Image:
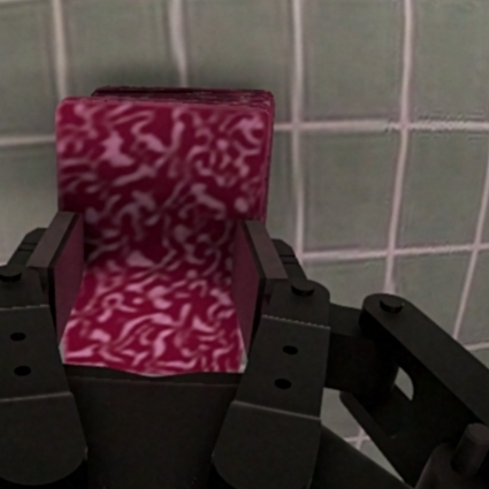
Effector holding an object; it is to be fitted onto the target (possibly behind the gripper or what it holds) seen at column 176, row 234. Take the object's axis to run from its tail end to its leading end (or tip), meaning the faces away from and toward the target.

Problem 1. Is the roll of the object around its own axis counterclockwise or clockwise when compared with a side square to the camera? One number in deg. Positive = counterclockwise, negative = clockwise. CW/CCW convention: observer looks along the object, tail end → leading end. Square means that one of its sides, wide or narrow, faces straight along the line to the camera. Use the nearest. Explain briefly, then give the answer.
Across its leading end, its midline runs from [61, 245] to [256, 255]
Square to the camera, that would run from [61, 246] to [256, 254]
So it's rolled about 1° clockwise
Answer: -1
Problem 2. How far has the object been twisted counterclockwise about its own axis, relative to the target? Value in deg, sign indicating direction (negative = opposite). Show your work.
Across its leading end, its midline runs from [61, 245] to [256, 255]
Matched to the target, that would run from [61, 247] to [256, 253]
So it's rolled about 1° clockwise
Answer: -1
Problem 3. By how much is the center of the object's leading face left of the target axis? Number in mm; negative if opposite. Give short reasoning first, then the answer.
Leading end at [159, 250], target at [176, 234]
Gap along the axis ≈ 19.1 mm
Pushed straight on, it lands at [159, 225]
Its miss has a component of 17.0 px left
Scale that way ≈ 3.11 px/mm
Offset = 17.0 / 3.11 = 5.5 mm
Answer: +5.5
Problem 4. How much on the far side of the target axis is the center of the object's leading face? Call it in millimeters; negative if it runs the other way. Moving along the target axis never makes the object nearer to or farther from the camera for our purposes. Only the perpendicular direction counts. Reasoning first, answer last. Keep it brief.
Leading end at [159, 250], target at [176, 234]
Gap along the axis ≈ 19.1 mm
Pushed straight on, it lands at [159, 225]
Its miss has a component of 9.7 px toward the camera
Scale that way ≈ 2.85 px/mm
Offset = 9.7 / 2.85 = 3.4 mm
Answer: -3.4
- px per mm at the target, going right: 3.1
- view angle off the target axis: 24 degrees
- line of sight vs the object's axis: 26 degrees
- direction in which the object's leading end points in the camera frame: [0.06, -0.39, 0.92]
